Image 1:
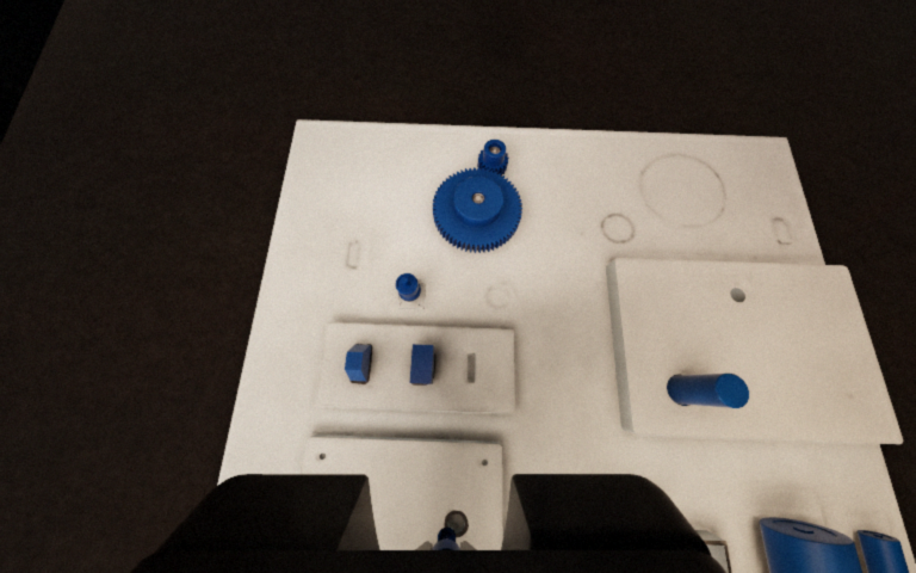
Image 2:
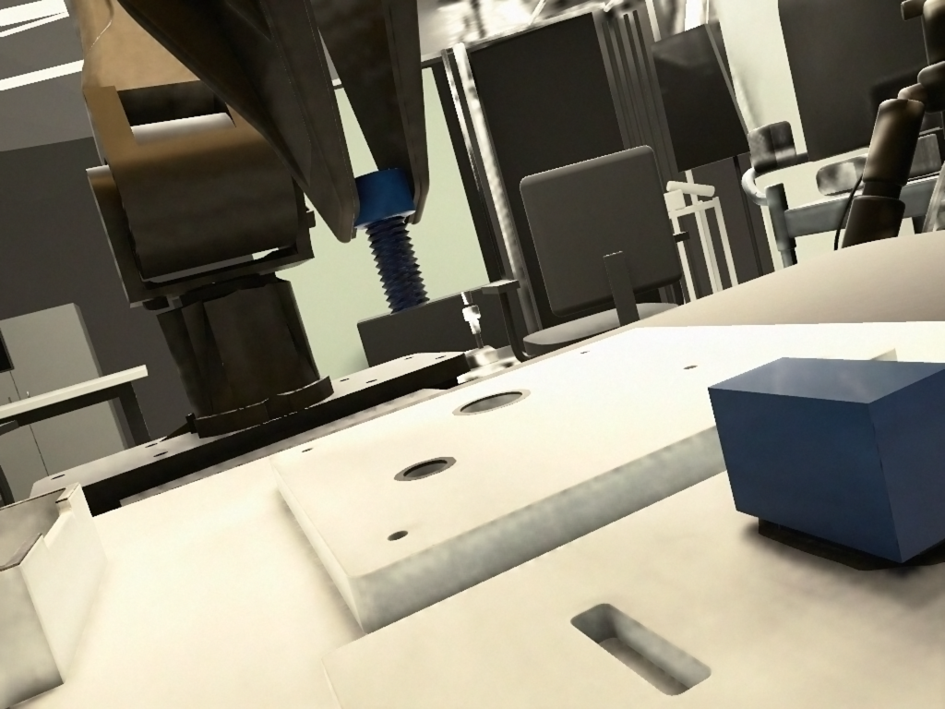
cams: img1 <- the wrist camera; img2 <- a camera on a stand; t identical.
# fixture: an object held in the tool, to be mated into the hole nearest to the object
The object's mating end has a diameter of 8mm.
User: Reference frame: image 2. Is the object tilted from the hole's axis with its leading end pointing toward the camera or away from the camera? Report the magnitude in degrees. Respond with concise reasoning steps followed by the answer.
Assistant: Leading end at (410, 309)
20 mm back along its center line: (379, 205)
If it were straight, that would be at (380, 205)
The difference has a component of 0.2 px away from the camera
At about 0.57 px/mm, that's 0.2 / 0.57 = 0.4 mm
Its tail end leans asin(0.4 / 20) = 1° that way, so its leading end points toward the camera
Answer: Toward, 1°
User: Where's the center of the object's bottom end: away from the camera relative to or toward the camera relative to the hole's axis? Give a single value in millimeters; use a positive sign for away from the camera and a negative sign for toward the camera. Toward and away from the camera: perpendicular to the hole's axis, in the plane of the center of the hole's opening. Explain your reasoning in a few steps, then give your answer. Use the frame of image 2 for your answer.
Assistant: Image 2: leading end at (410, 309), hole at (425, 468)
Image 1: leading end at (446, 537), hole at (456, 523)
Let g be the gap along the axis, d the offset away from image 2's camera, and s the offset to the right in image 2
s ≈ 5.9 mm
In image 2 it looks 29.4 mm out along the axis: 0.97 g + 0.26 d - 0.01 s = 29.4
In image 1 it looks 4.7 mm out along the axis: 0.32 g + 0.9 d - 0.3 s = 4.7
Solving: g = 31.4 mm, d = -4.0 mm
Answer: -4.0
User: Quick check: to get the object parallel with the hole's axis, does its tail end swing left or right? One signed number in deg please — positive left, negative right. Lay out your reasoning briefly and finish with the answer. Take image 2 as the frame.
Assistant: Leading end at (410, 309)
20 mm back along its center line: (379, 205)
If it were straight, that would be at (380, 205)
The difference has a component of 1.7 px left
At about 5.4 px/mm, that's 1.7 / 5.4 = 0.3 mm
Its tail end leans asin(0.3 / 20) = 1° that way, so its leading end points right
Answer: -1
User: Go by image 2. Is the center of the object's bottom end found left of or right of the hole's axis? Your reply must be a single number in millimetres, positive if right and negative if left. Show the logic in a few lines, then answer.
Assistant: Leading end at (410, 309), hole at (425, 468)
Gap along the axis ≈ 31.6 mm
Pushed straight in, it lands at (455, 465)
Its miss has a component of 30.2 px right
Scale that way ≈ 5.09 px/mm
Offset = 30.2 / 5.09 = 5.9 mm
Answer: 5.9
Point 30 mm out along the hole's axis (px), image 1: (456, 551)
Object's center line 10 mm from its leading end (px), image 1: (446, 548)
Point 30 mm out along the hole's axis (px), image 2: (382, 324)
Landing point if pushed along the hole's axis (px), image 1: (448, 511)
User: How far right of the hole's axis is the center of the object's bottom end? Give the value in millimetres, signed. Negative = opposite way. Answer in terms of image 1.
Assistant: -4.5
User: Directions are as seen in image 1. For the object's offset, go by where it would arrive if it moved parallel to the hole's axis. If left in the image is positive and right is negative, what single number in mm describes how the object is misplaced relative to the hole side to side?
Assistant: +4.5 mm
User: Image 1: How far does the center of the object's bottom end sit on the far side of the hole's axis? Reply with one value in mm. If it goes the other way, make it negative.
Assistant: -5.8
